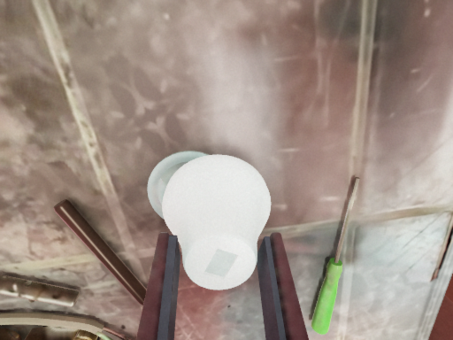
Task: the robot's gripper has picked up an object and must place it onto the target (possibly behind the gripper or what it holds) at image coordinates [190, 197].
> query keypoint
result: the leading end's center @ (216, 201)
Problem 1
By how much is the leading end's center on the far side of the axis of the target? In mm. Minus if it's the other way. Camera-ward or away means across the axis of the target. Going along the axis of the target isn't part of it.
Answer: +0.6
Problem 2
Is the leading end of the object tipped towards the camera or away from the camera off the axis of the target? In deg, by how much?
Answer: Towards, 1°
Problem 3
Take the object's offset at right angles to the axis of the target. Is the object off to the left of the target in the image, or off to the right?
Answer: It's off to the right.
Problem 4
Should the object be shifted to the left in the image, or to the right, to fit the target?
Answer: It should be shifted to the left.
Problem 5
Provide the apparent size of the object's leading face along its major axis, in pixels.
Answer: 103 px
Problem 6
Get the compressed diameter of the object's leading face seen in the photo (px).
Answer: 87 px
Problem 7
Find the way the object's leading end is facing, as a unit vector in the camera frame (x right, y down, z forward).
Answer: [-0.07, -0.42, 0.91]
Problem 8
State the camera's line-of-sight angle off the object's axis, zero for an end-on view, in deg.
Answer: 32°
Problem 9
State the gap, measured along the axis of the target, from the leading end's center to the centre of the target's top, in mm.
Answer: 2.6 mm
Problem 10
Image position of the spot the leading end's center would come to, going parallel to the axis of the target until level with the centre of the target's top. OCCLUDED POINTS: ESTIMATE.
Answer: (216, 198)
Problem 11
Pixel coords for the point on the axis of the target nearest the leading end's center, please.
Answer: (190, 199)
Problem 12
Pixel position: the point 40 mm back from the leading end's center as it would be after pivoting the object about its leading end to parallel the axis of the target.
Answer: (219, 250)
